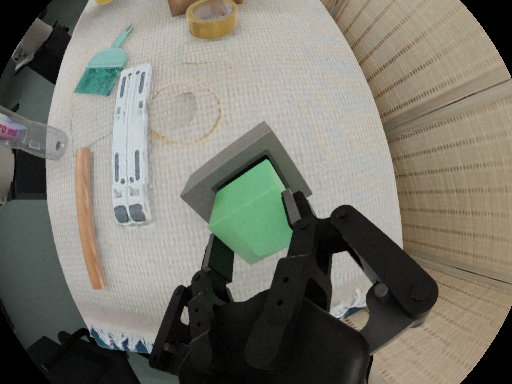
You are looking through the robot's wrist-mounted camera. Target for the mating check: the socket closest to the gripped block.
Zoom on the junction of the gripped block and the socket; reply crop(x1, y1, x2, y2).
crop(180, 110, 340, 270)
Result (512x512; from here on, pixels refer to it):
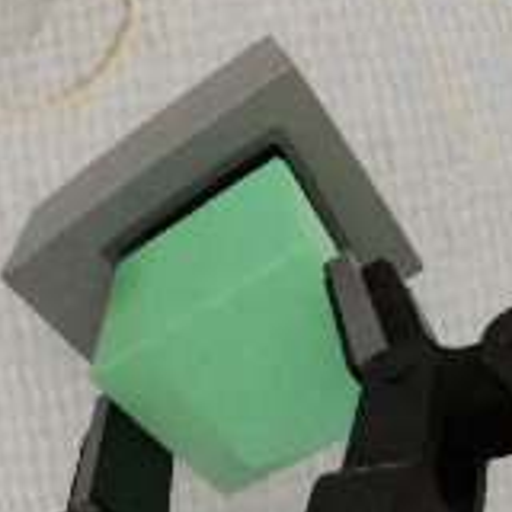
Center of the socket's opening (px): (244, 263)
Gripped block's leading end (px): (247, 277)
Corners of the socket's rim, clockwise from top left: (113, 252), (273, 141), (366, 273), (219, 363)
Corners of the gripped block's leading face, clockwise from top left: (114, 264), (277, 153), (374, 289), (222, 377)
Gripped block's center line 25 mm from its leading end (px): (251, 328)
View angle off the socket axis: 30 degrees
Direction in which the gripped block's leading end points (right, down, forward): [-0.03, -0.50, 0.87]
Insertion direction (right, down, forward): [-0.08, -0.50, 0.86]
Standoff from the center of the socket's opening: 8.6 mm
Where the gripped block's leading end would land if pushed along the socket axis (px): (245, 262)
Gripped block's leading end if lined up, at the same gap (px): (247, 277)
